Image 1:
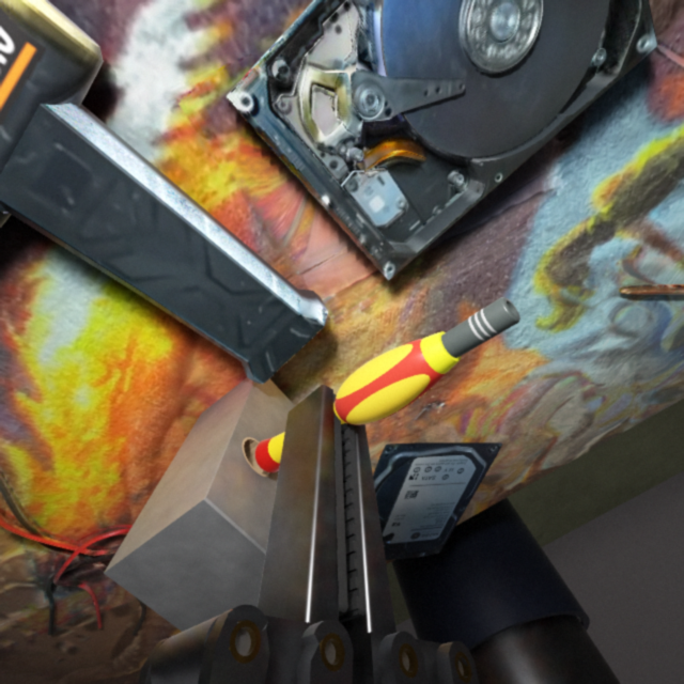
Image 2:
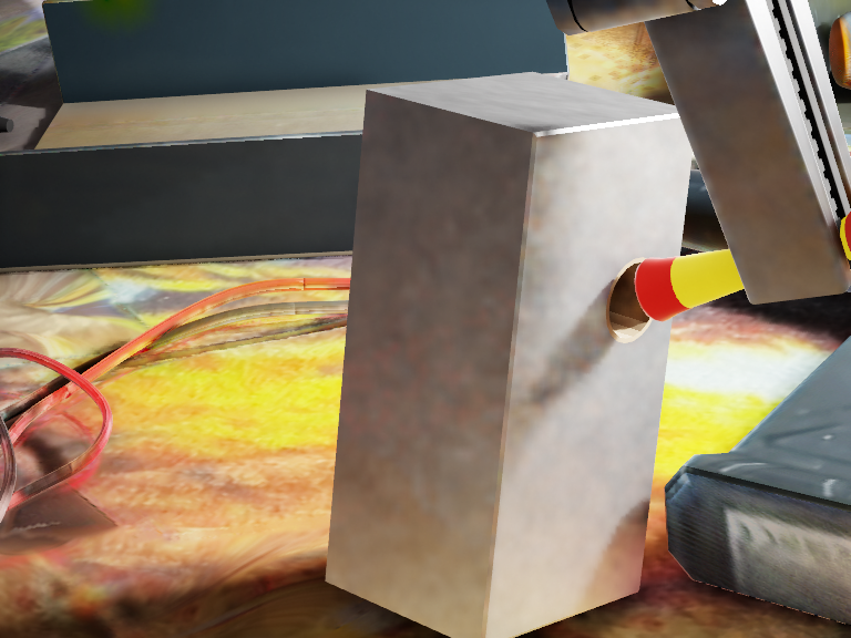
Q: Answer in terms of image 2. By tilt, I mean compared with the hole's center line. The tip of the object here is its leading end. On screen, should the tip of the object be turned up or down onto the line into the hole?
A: up

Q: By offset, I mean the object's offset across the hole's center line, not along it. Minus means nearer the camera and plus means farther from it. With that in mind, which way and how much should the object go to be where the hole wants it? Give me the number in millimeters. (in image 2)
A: +2.3 mm

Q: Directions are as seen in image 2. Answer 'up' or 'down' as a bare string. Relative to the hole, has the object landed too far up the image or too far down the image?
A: up

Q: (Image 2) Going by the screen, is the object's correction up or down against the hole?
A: The correction is down on the screen.
